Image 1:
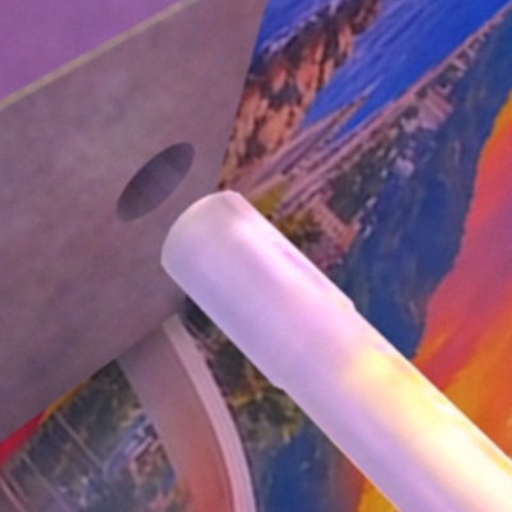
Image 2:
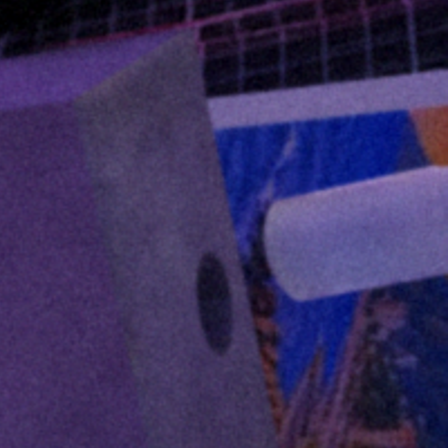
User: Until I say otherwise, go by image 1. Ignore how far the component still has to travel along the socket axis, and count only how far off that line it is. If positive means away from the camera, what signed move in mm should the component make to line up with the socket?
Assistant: +9.0 mm

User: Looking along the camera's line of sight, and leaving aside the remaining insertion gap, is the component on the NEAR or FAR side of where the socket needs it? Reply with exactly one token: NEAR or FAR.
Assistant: NEAR

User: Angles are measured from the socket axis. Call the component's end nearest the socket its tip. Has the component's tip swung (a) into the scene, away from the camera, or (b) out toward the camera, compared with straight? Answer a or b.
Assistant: a

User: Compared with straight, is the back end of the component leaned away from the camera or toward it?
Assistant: Toward the camera

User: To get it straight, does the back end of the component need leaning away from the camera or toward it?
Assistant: Away from the camera
